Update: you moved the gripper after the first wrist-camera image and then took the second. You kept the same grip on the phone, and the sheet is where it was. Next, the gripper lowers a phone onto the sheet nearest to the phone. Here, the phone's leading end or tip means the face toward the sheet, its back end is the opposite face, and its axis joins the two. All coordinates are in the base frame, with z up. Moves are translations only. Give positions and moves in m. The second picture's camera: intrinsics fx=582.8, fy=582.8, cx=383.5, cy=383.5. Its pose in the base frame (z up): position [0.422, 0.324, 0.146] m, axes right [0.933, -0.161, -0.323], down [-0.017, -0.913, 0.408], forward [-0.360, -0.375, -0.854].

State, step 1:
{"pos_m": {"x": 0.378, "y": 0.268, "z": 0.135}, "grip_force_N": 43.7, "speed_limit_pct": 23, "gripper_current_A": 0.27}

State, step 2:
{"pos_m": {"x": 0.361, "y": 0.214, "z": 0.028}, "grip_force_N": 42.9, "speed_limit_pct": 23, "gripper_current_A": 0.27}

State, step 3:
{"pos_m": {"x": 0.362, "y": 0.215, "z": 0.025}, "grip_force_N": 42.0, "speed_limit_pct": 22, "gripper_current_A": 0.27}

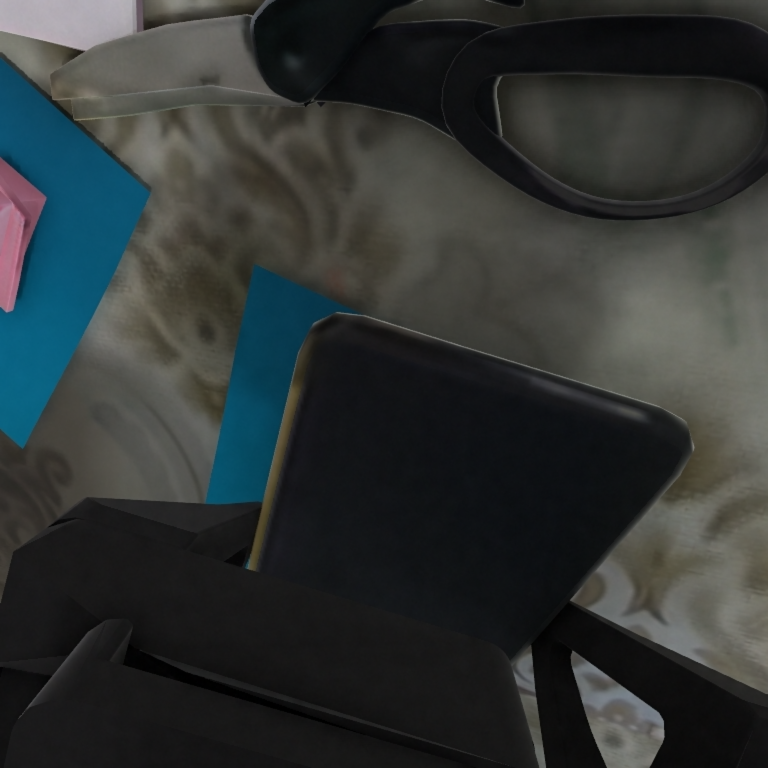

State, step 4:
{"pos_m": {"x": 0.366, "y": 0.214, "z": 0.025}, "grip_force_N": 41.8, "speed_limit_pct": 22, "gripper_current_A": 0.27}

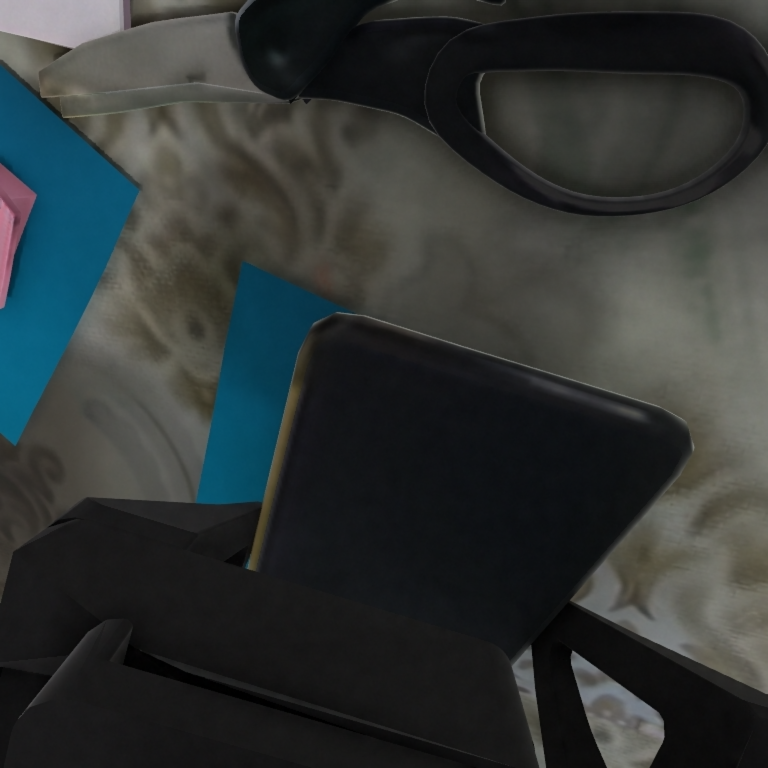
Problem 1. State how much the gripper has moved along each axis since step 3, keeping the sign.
{"x": 0.004, "y": -0.001, "z": 0.000}
